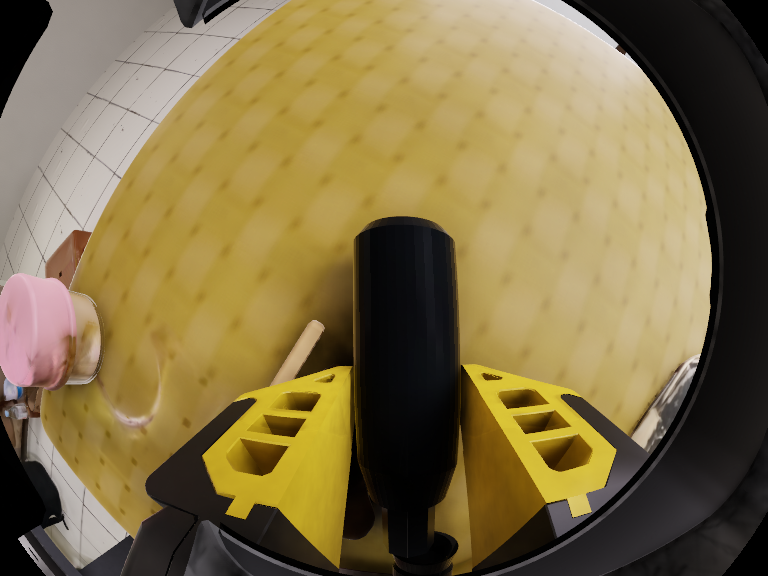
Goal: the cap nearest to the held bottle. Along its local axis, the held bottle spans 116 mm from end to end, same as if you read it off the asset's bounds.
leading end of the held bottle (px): [408, 543]
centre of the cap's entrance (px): [424, 547]
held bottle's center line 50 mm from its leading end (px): [409, 426]
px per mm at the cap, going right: 2.6
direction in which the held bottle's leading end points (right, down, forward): [0.02, 0.99, -0.15]
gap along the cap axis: 4 mm
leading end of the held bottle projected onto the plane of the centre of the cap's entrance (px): [408, 551]
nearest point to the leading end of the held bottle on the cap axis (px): [425, 539]
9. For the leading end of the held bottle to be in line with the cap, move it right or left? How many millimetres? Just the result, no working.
right, 6 mm
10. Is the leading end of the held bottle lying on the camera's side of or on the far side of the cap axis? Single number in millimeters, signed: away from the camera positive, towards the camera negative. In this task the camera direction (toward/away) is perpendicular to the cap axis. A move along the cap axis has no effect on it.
-3
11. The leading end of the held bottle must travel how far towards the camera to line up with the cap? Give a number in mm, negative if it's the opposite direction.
-3
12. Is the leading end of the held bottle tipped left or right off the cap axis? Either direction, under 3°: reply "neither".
neither
